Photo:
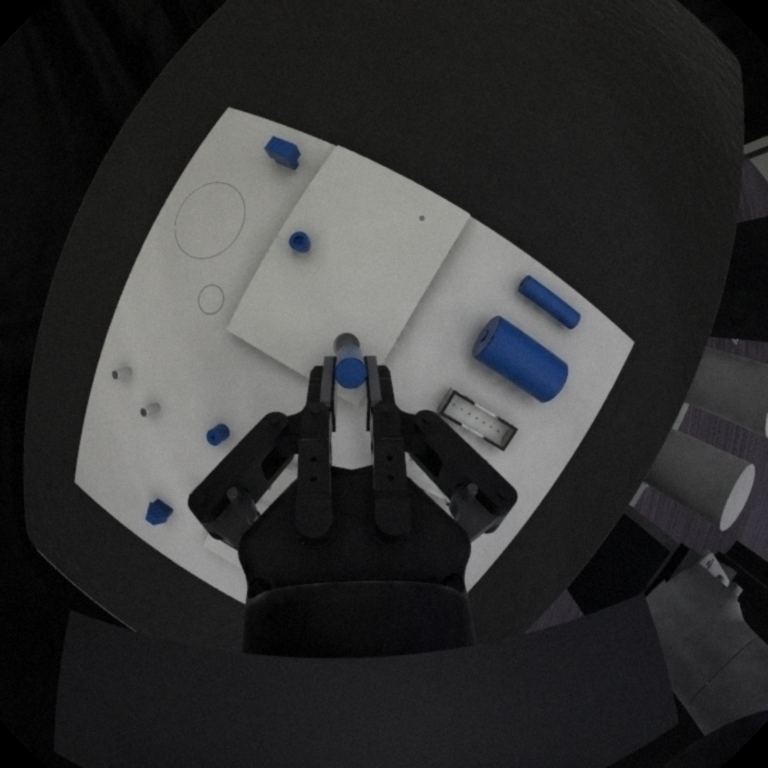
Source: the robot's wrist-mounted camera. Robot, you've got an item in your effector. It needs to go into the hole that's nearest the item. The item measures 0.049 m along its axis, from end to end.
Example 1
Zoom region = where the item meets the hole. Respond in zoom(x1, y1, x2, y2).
zoom(300, 310, 400, 410)
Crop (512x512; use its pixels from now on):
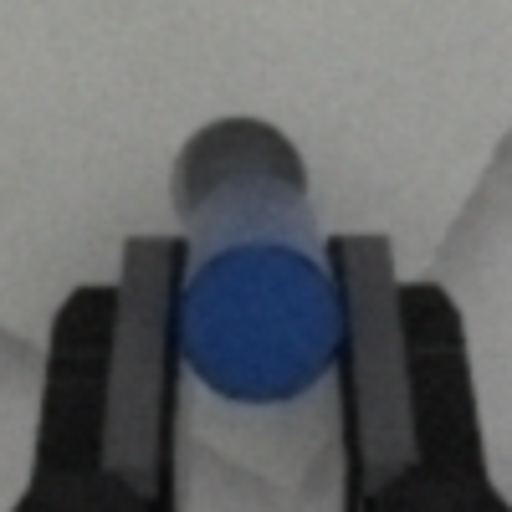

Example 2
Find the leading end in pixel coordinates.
(254, 238)

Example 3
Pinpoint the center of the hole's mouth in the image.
(237, 185)

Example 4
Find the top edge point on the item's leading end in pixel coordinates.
(254, 173)

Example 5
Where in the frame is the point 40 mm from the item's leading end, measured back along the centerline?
(259, 306)

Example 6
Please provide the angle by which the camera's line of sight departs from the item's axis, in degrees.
10°

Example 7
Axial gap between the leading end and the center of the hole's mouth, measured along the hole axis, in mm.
Unclear when looking along the axis: roughly 0 to 12 mm. A side view would settle it.

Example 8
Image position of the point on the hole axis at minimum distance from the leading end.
(234, 187)

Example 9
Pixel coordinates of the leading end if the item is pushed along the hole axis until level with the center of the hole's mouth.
(257, 235)

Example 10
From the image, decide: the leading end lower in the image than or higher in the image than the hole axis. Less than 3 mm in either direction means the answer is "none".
Lower

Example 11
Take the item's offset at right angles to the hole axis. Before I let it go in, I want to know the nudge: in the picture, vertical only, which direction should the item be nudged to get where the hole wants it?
Up

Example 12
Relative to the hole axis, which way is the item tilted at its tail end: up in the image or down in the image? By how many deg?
Down, 6°

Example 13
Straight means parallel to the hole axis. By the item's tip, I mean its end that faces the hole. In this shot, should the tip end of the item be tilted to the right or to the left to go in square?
It should be tilted to the right.

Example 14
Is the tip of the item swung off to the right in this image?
No.
